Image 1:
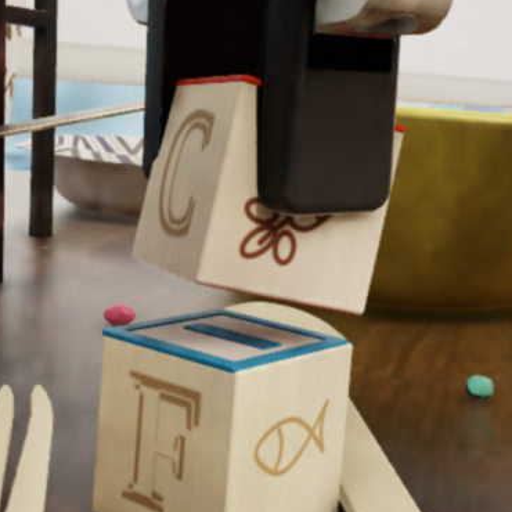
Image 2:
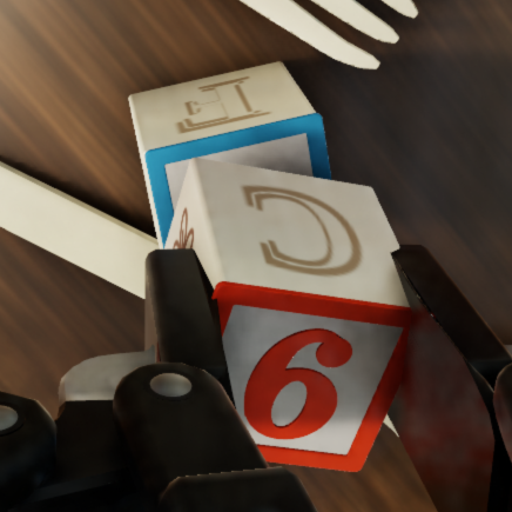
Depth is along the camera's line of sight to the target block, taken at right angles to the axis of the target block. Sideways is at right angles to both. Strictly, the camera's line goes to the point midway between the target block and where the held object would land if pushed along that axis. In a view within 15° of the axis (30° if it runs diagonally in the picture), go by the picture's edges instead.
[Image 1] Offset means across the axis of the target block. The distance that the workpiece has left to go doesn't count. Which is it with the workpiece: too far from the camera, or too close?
Too far from the camera, 2.0 mm.

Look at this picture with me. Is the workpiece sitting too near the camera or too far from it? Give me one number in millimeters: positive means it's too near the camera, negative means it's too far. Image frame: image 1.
-2.0 mm

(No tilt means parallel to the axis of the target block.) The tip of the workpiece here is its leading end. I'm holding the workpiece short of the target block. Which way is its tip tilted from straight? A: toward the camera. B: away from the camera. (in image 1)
A

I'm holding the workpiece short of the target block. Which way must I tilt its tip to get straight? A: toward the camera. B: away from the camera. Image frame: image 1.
B

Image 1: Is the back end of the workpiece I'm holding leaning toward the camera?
No.

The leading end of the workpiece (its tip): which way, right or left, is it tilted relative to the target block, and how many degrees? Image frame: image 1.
Left, 10°

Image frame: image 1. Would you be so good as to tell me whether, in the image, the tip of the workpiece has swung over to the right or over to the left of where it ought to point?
It has swung 10° over to the left.

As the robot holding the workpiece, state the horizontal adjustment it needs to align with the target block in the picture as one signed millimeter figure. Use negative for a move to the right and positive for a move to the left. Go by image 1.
+1.8 mm

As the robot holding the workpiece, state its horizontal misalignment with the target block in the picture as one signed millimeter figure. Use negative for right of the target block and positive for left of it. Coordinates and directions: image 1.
-1.8 mm

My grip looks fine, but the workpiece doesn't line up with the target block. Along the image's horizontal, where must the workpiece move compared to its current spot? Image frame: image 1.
To the left of it.
